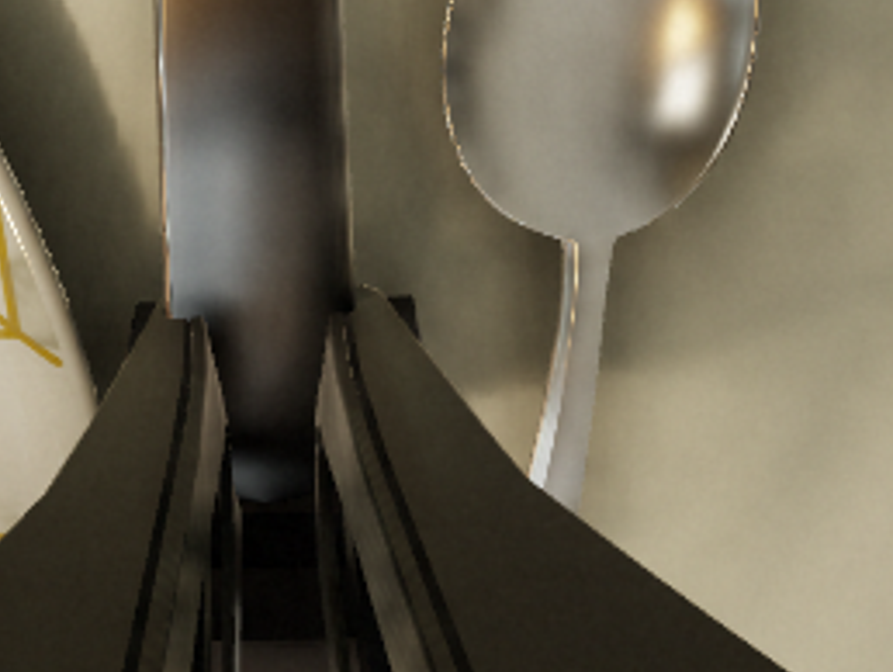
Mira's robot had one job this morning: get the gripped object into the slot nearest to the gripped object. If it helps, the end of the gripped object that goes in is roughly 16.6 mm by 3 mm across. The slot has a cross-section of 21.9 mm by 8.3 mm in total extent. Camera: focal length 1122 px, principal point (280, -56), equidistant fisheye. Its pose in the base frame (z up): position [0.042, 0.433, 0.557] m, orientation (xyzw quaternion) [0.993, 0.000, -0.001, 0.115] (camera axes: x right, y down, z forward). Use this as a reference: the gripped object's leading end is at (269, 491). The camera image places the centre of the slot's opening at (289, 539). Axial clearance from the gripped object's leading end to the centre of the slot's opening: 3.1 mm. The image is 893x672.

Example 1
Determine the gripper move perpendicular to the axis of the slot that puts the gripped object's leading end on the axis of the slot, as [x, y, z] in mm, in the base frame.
[1.9, 0.1, 3.8]
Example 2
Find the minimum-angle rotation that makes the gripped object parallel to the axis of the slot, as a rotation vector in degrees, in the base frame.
[-11, 0, 0]
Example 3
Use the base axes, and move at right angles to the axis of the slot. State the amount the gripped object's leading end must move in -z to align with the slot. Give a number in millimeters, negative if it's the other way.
-3.8
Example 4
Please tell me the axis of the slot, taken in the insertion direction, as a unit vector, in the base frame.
[0.03, -1.00, 0.00]
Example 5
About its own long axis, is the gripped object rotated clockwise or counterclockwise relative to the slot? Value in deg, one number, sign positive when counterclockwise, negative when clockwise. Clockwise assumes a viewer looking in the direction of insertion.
3
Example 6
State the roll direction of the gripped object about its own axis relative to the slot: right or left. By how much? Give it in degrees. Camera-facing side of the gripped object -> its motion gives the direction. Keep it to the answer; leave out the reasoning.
3° right
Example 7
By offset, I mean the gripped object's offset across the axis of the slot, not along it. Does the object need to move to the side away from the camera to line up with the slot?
No
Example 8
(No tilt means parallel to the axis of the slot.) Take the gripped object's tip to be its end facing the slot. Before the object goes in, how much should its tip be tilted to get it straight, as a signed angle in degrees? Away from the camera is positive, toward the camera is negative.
-11°
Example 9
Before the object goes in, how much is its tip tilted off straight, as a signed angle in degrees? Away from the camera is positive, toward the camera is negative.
+11°
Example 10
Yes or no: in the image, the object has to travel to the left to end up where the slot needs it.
No
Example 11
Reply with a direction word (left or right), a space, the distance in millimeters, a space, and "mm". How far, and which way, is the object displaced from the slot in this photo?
left 1.7 mm
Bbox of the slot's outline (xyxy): [172, 507, 407, 569]
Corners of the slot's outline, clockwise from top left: (179, 513), (400, 507), (407, 563), (172, 569)
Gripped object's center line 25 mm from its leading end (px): (259, 310)
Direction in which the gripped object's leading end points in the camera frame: [0.03, 0.91, 0.42]
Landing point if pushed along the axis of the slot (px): (270, 514)
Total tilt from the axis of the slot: 11°
